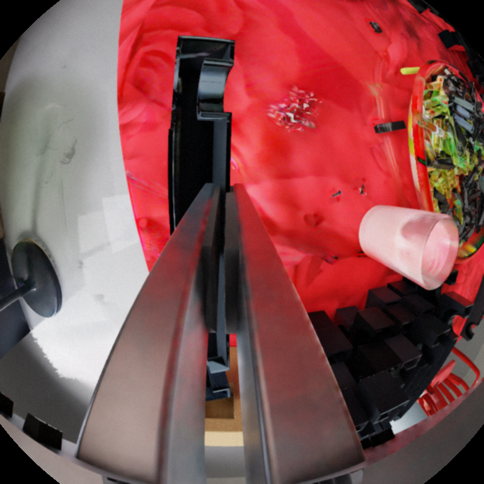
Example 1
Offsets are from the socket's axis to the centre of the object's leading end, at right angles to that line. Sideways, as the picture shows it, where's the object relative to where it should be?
Too far left
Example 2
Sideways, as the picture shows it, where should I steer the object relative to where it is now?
Further right
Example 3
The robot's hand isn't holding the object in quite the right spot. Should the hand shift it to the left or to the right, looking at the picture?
It should shift it to the right.
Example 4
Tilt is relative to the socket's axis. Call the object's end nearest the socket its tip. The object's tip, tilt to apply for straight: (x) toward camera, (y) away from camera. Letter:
x
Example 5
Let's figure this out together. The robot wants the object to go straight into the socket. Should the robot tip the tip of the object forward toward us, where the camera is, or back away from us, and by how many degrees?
Forward toward us, 4.4 degrees.
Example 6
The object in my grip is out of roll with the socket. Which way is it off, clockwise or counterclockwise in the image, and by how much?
Counterclockwise, by 14.9°.
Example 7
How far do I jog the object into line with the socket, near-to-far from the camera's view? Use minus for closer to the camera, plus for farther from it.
-7 mm
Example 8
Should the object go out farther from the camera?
No
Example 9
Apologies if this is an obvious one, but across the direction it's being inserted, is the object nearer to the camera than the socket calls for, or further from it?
further
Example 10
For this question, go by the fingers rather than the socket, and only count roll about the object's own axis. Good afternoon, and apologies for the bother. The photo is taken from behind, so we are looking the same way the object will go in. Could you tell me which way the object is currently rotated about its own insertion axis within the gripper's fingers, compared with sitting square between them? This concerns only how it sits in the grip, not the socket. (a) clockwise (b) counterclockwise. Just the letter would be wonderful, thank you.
b
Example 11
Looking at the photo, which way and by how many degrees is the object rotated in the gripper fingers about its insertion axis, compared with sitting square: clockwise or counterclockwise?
counterclockwise, 13.8°
